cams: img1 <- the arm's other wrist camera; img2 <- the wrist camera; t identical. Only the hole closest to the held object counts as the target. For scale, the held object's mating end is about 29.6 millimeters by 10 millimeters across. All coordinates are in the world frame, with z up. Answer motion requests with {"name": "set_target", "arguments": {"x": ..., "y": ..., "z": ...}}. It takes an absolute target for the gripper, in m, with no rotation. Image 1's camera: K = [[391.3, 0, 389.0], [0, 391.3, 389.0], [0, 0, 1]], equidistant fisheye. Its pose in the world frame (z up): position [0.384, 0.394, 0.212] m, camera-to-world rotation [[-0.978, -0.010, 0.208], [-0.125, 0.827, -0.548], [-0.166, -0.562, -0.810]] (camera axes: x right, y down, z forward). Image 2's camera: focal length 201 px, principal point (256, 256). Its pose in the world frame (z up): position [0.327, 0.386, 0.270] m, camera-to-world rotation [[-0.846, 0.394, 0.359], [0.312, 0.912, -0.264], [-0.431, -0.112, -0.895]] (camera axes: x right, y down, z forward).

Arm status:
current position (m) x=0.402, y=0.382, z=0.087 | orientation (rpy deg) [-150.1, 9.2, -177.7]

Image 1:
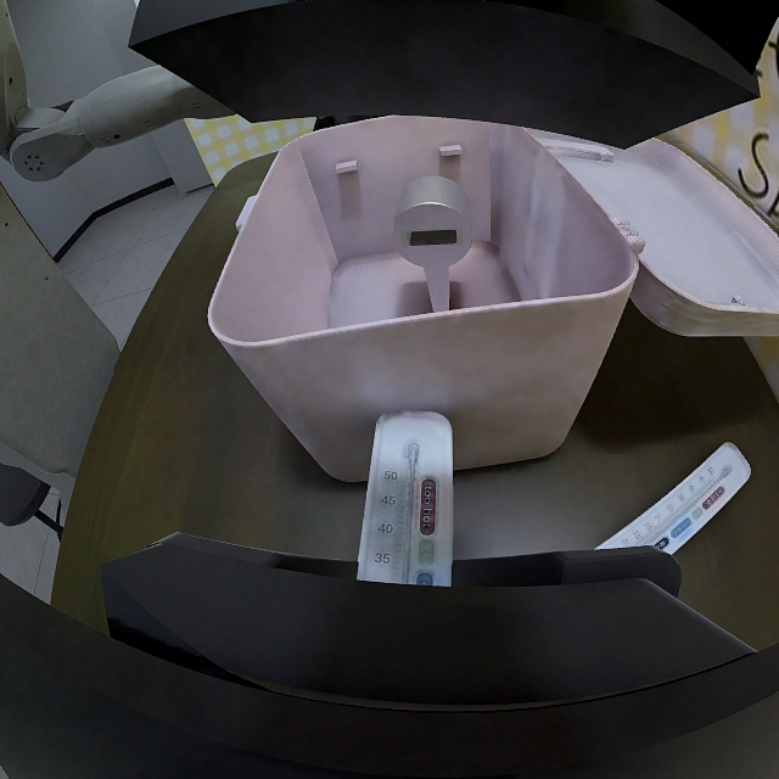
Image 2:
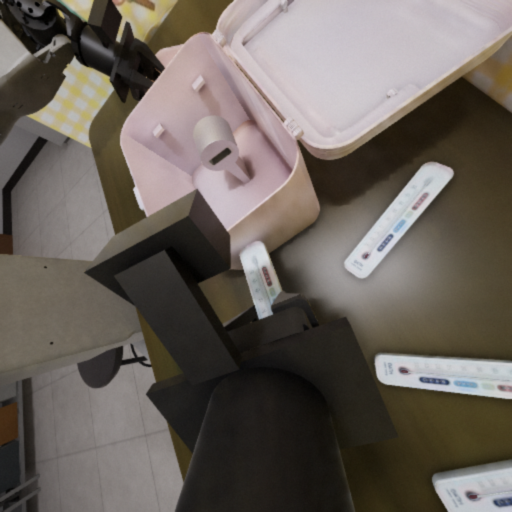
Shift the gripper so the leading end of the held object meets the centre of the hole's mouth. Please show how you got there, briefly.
Now at x=0.402, y=0.382, z=0.087
Move by x=-0.001, y=-0.123, z=0.003
x: 0.402 - 0.001 = 0.401
y: 0.382 - 0.123 = 0.259
z: 0.087 + 0.003 = 0.090
Final answer: {"name": "set_target", "arguments": {"x": 0.401, "y": 0.259, "z": 0.090}}
